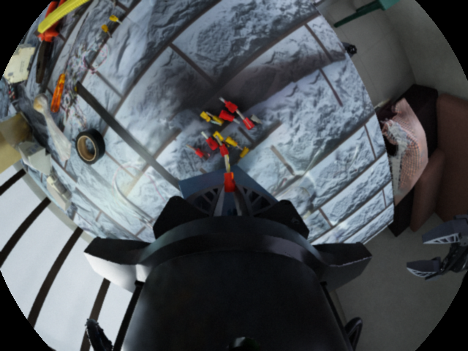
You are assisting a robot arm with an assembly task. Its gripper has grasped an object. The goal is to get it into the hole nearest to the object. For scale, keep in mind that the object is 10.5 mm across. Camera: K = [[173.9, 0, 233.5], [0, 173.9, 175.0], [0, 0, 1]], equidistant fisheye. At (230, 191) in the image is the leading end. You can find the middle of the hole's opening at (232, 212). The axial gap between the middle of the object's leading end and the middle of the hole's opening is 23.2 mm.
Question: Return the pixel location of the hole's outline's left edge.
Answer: (226, 213)

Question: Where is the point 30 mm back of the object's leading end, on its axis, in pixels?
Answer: (227, 157)

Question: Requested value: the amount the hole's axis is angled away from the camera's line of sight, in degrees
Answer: 48°

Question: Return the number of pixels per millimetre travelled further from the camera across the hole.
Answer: 0.7

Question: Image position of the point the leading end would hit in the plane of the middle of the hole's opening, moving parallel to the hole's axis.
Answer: (232, 210)

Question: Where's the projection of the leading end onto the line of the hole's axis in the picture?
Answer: (230, 192)

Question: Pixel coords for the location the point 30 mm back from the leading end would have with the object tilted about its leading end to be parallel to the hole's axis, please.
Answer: (227, 160)

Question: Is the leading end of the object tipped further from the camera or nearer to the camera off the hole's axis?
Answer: nearer

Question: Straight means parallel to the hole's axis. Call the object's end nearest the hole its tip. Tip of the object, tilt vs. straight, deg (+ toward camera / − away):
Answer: 24°

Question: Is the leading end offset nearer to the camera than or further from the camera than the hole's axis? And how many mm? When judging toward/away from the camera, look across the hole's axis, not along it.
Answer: further, 3 mm
